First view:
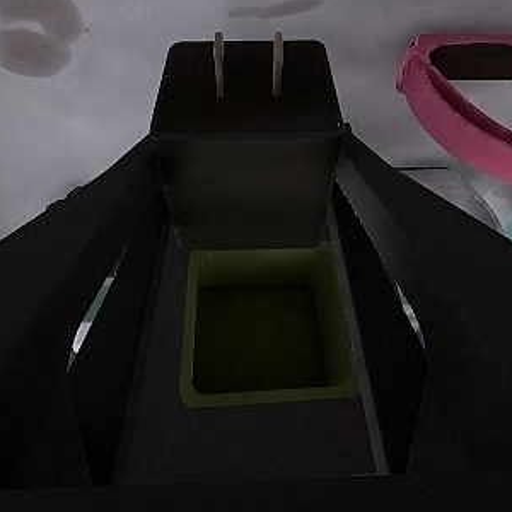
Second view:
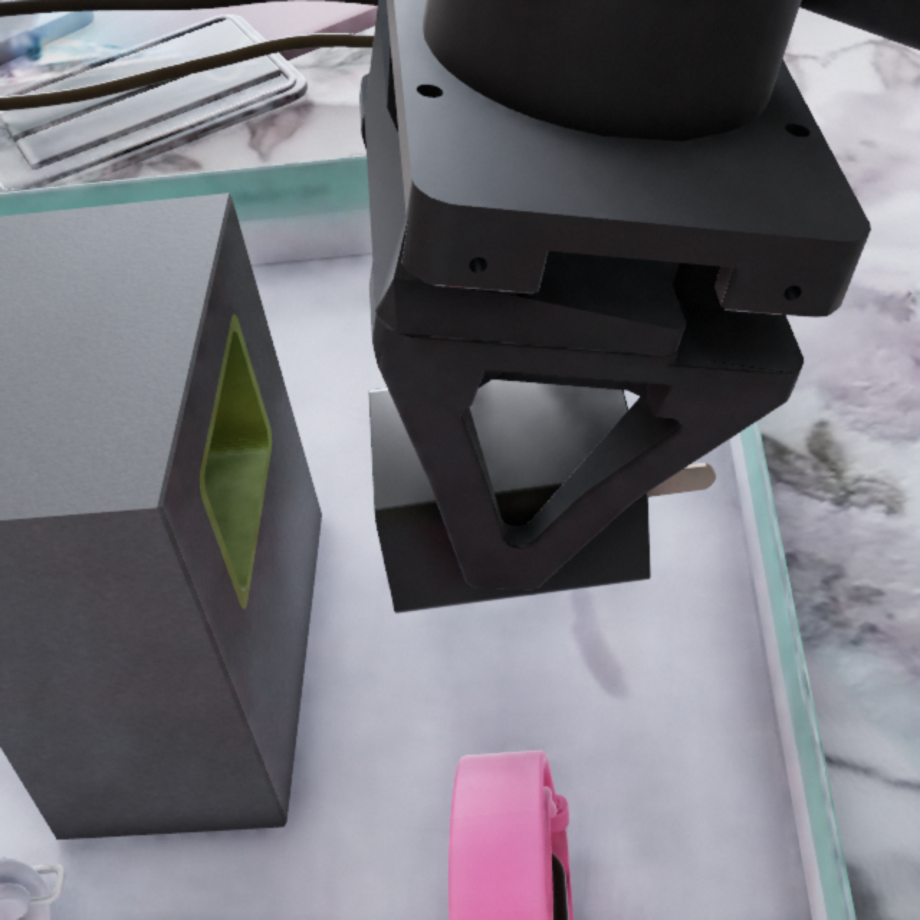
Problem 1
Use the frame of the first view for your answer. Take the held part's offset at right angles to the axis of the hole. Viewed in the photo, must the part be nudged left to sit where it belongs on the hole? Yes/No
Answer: No

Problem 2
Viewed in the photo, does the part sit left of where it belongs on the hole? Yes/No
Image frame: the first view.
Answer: Yes

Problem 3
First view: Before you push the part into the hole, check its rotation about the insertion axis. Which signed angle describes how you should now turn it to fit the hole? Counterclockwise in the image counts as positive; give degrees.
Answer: +2°

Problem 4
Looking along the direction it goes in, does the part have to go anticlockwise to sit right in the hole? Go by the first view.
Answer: Yes

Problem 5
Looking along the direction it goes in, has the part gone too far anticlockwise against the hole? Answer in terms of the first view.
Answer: No

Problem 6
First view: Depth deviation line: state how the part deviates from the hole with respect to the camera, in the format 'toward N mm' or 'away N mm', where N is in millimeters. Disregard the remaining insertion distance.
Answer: away 17.8 mm

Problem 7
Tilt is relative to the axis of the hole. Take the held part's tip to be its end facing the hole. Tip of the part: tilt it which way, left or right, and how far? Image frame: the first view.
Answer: 6° to the left

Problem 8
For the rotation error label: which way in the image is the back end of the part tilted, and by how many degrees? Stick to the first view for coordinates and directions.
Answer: Left, 6°

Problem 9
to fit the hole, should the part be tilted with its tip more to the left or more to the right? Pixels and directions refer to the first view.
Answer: left
